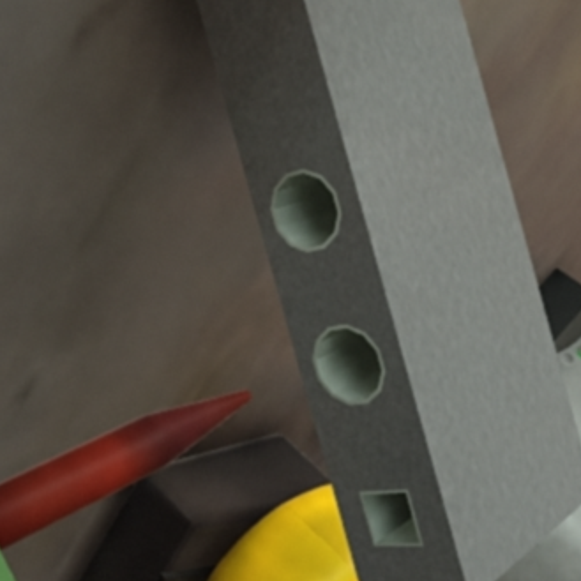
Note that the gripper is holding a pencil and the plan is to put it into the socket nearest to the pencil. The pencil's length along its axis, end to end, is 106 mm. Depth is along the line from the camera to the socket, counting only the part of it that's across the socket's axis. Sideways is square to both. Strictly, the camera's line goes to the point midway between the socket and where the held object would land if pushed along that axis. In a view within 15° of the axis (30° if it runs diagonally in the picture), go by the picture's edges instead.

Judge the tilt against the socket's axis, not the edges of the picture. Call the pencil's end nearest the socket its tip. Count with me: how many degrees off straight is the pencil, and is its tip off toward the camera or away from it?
11.4 degrees, toward the camera.
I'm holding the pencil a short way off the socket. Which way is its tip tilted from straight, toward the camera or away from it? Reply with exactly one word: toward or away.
toward
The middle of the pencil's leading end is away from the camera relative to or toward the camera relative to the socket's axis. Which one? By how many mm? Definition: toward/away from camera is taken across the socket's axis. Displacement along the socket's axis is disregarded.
2 mm away
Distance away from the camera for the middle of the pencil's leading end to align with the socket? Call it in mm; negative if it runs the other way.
-2
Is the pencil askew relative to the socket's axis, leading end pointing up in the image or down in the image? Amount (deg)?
0.6° up
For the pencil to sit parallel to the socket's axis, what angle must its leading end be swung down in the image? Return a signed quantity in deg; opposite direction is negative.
+0.6
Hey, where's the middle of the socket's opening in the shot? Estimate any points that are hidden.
[347, 365]
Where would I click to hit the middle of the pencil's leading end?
[250, 393]
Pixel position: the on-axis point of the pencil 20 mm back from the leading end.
[138, 448]
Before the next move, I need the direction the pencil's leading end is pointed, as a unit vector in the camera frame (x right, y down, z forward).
[0.78, -0.29, 0.55]
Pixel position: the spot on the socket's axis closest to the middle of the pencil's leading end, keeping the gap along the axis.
[269, 403]
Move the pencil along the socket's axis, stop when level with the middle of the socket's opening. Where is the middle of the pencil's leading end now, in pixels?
[329, 356]
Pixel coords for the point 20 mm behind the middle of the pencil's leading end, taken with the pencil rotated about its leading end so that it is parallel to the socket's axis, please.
[154, 438]
